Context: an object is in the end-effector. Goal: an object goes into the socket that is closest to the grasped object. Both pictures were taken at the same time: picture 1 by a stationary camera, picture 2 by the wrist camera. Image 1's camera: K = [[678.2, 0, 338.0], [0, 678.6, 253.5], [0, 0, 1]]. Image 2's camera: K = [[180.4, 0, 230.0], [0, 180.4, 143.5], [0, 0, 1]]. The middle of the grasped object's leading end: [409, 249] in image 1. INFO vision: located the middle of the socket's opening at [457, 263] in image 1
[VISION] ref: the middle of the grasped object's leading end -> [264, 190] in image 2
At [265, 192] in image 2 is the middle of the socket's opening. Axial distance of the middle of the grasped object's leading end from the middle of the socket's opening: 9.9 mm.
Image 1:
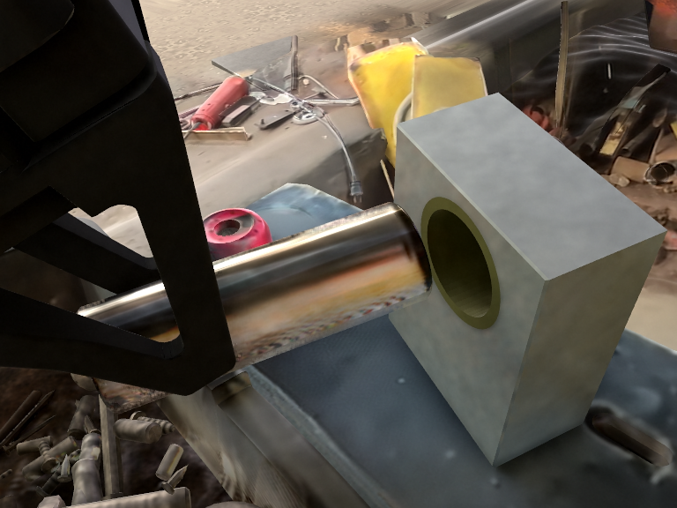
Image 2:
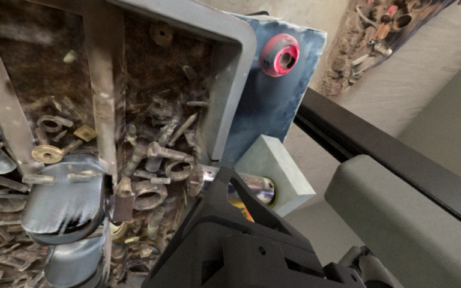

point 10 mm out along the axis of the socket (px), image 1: [424, 276]
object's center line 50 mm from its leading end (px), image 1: [227, 317]
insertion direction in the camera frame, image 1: [0.90, -0.33, 0.29]
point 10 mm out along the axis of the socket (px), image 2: [258, 193]
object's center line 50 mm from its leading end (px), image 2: [226, 186]
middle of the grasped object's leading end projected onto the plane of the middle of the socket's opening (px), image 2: [270, 190]
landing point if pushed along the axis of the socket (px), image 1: [441, 237]
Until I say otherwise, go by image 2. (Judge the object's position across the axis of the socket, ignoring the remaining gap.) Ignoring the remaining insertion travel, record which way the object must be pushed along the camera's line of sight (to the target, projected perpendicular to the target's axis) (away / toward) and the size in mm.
Away, 8.3 mm
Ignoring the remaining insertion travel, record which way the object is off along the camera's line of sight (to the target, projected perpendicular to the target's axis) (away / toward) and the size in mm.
Toward, 8.3 mm
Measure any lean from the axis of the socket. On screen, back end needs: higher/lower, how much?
Lower, 6°
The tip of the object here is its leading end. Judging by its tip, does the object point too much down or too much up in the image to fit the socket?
down
